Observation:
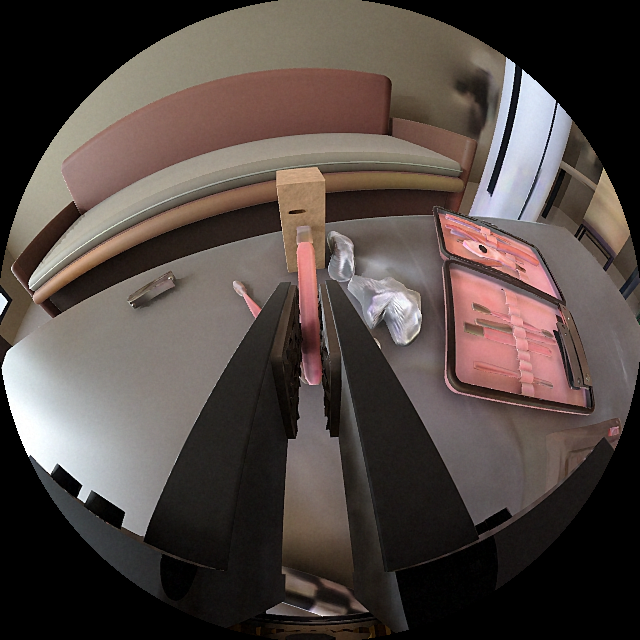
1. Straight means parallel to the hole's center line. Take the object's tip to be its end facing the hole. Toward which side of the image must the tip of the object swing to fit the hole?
Left
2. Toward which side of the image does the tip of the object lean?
Right
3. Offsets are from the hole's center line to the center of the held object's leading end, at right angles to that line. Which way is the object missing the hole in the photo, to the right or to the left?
It's missing it to the right.
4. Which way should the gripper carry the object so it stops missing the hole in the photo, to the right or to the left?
It should carry it to the left.
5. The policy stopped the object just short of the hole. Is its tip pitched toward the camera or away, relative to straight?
Its tip is pitched toward the camera.
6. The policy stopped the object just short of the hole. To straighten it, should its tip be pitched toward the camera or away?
Its tip should be pitched away from the camera.
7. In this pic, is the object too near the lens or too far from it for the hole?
Too far
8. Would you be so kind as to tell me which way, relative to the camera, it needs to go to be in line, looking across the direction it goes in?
Toward the camera
